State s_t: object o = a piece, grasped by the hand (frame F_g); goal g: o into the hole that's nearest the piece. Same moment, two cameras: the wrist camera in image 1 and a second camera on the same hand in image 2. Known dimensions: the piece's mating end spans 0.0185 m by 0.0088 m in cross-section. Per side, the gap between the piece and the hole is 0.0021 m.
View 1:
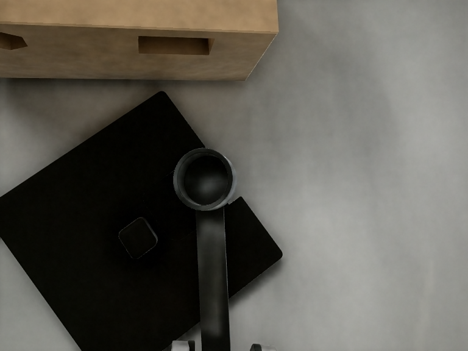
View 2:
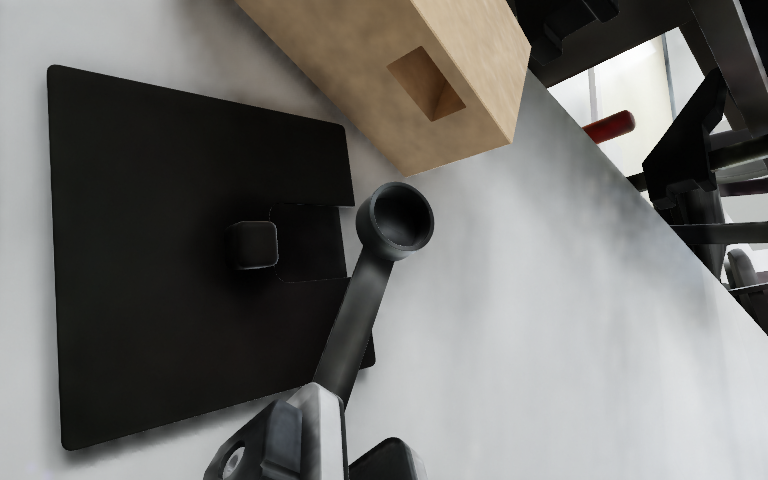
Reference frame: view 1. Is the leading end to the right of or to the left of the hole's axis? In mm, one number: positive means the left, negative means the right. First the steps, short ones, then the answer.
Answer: Leading end at (204, 149), hole at (175, 46)
Gap along the axis ≈ 32.2 mm
Pushed straight in, it lands at (199, 51)
Its miss has a component of 23.5 px to the right
Scale that way ≈ 3.18 px/mm
Offset = 23.5 / 3.18 = 7.4 mm
Answer: -7.4
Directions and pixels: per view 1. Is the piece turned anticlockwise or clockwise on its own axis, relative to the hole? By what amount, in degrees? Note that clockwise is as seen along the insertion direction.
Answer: anticlockwise, 21°
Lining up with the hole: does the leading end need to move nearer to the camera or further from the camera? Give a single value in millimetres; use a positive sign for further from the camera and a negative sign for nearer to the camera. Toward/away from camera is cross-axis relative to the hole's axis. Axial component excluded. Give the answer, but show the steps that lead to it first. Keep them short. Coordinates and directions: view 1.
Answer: View 1: leading end at (204, 149), hole at (175, 46)
View 2: leading end at (404, 192), hole at (426, 87)
Let g be the gap along the axis, d the offset away from view 1's camera, and s the offset to the right in view 1
s ≈ 7.4 mm
In view 1 it looks 31.2 mm out along the axis: 0.92 g + 0.39 d - 0.01 s = 31.2
In view 2 it looks 4.1 mm across the axis (right is positive): -0.51 d + 0.86 s = 4.1
Solving: g = 32.1 mm, d = 4.4 mm
Answer: -4.4
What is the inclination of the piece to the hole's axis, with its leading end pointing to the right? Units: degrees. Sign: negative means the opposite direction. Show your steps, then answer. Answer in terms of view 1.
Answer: Leading end at (204, 149)
50 mm back along its center line: (213, 313)
If it were straight, that would be at (211, 313)
The difference has a component of 1.5 px to the right
At about 3.33 px/mm, that's 1.5 / 3.33 = 0.5 mm
Its back end leans asin(0.5 / 50) = 1° that way, so its leading end points to the left
Answer: -1
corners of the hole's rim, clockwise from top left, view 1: (137, 35), (215, 38), (208, 55), (138, 53)
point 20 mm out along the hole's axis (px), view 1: (178, 109)
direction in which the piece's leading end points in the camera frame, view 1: [-0.06, -0.99, 0.10]
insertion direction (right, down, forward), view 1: [-0.05, -0.99, 0.11]
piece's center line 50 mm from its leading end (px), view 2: (342, 378)
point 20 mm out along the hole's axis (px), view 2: (408, 136)
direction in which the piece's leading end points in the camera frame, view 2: [0.28, -0.83, 0.47]
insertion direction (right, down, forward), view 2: [0.29, -0.83, 0.48]
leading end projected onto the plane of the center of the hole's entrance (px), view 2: (432, 110)
